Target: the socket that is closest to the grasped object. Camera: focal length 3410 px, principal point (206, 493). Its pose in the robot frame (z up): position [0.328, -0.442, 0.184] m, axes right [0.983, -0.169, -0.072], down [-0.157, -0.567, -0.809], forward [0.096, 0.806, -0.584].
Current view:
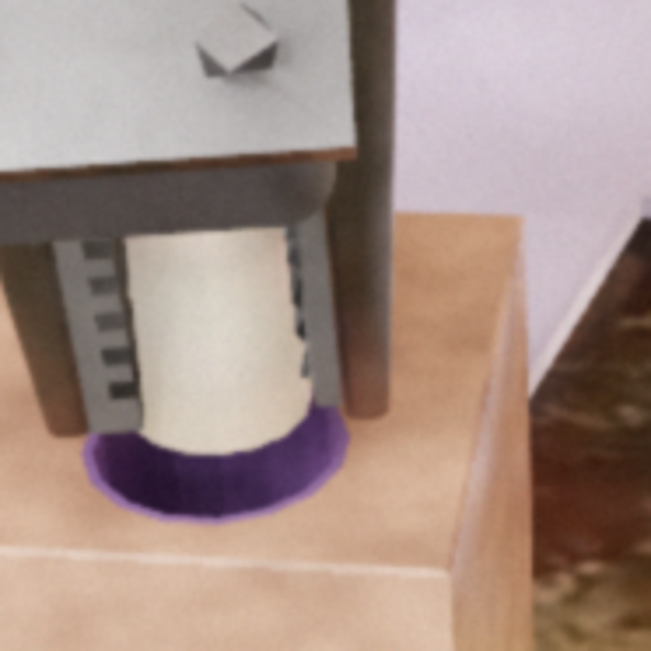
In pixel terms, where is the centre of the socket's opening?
(215, 444)

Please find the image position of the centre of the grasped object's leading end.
(218, 403)

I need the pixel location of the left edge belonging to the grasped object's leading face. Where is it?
(126, 411)

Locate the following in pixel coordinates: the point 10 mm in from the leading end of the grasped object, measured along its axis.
(209, 293)

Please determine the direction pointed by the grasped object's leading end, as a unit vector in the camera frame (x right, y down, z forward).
[0.08, 0.82, 0.57]

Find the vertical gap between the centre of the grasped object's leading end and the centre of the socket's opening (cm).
0.52 cm

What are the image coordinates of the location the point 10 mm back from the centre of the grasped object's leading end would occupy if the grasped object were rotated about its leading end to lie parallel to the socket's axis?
(209, 294)

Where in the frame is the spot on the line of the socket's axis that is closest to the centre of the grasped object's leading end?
(210, 390)

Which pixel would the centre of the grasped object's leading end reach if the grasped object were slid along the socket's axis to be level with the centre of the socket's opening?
(223, 457)

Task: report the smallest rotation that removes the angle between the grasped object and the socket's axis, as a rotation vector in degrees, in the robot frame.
[1, 0, 0]

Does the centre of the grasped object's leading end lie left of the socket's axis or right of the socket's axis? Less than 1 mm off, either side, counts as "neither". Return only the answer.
neither

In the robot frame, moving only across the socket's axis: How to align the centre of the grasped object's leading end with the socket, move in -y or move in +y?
+y

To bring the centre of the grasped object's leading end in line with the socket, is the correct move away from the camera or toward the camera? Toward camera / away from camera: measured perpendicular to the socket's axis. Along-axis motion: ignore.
Away

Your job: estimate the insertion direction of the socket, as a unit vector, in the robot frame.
[0.00, 0.00, -1.00]
